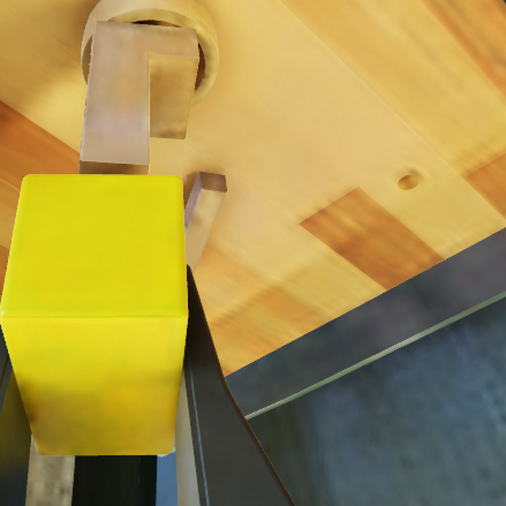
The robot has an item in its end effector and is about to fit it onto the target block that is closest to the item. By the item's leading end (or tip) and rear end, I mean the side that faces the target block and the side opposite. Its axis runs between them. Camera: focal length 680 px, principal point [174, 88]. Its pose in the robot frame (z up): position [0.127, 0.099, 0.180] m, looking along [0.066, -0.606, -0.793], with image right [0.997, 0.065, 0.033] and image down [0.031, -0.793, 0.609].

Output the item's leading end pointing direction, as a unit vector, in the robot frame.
[0.00, 0.11, -0.99]

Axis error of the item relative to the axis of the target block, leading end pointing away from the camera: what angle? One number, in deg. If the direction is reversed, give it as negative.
-6

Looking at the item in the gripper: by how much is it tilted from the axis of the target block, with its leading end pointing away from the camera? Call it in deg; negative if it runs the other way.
-6

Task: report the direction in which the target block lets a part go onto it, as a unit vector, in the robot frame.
[0.00, 0.00, -1.00]

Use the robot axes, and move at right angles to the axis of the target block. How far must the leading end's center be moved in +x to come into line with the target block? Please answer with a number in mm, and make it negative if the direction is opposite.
0

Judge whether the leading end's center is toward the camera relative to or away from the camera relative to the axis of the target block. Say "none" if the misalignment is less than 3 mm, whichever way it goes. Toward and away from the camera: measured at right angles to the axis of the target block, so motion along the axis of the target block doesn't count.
none

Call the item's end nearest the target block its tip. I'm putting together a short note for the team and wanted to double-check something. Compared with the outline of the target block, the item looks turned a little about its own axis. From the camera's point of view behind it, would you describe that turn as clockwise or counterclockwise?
Counterclockwise

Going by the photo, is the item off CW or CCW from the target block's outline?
It's off 4° CCW.

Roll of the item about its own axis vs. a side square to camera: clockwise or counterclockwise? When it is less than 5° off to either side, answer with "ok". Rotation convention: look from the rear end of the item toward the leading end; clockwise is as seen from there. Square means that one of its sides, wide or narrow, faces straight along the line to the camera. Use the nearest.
ok

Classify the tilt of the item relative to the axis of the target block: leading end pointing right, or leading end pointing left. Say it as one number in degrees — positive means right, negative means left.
0
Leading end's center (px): [107, 262]
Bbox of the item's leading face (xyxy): [22, 171, 183, 330]
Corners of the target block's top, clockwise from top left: [78, 161], [151, 165], [140, 254], [75, 251]
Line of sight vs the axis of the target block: 48°
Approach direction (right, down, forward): [-0.03, -0.61, 0.79]
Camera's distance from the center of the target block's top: 15.8 cm
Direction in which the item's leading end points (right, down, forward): [-0.02, -0.69, 0.72]
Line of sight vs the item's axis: 58°

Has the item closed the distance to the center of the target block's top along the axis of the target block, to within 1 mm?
No
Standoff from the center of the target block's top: 14 mm
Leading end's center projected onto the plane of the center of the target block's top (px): [110, 211]
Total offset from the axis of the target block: 0 mm
